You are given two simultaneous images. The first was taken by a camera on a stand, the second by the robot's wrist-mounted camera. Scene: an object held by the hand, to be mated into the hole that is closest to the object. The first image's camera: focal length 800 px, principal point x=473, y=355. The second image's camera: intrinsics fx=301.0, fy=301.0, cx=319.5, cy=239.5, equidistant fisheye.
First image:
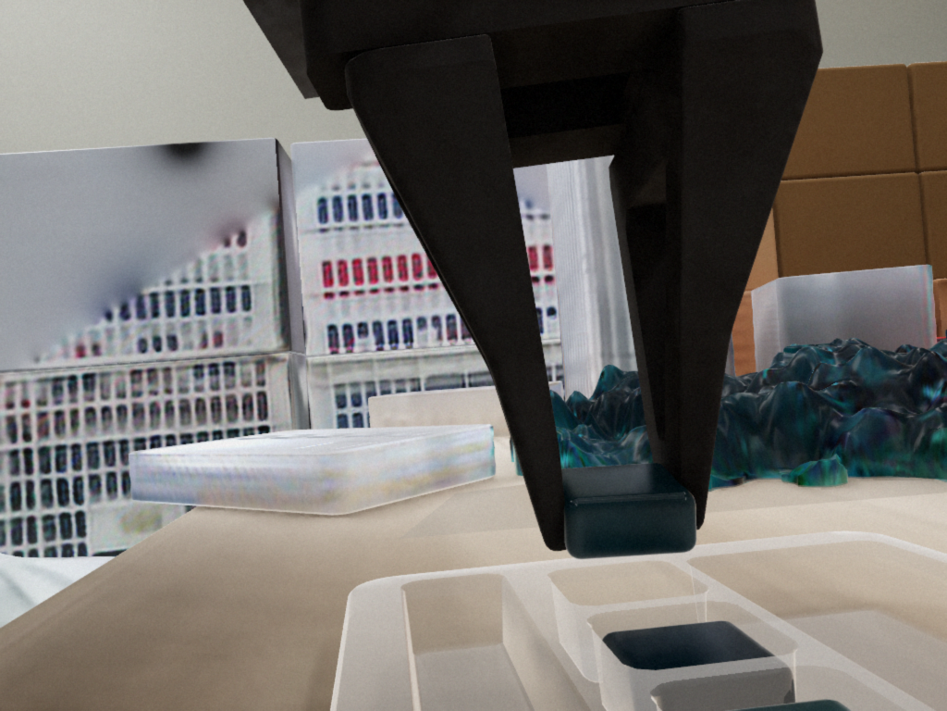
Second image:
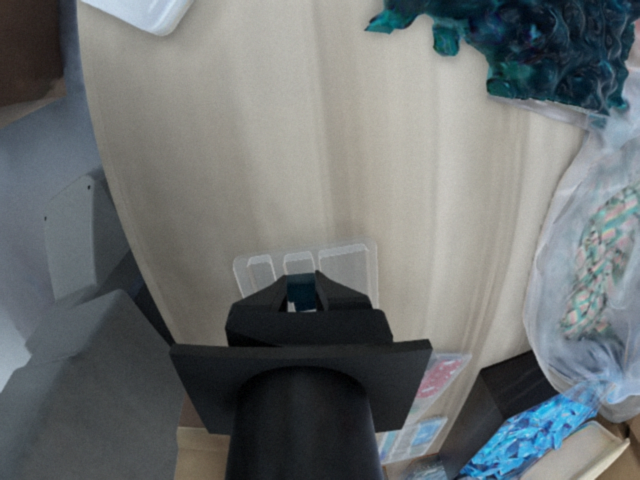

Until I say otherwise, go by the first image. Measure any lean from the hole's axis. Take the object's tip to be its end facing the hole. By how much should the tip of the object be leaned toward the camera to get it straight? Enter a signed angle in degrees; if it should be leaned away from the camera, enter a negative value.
8°
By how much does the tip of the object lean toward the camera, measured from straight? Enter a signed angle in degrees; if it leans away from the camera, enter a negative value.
-8°
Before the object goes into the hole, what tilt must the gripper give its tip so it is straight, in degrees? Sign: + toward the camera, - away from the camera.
+8°
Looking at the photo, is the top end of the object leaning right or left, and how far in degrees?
Right, 2°
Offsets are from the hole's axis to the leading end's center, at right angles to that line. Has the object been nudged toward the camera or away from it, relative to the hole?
Toward it
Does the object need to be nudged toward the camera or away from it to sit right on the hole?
Away from it
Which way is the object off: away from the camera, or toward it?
toward
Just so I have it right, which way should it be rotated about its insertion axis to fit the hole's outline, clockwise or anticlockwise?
Anticlockwise
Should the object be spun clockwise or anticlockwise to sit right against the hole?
anticlockwise
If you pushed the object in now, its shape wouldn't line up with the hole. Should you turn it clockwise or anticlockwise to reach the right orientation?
Turn it anticlockwise.
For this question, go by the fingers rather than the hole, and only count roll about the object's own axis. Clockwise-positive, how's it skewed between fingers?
-2°
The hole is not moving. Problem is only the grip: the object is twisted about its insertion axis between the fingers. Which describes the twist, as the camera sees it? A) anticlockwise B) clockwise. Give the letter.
A
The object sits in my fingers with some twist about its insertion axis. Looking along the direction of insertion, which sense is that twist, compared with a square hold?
Counterclockwise
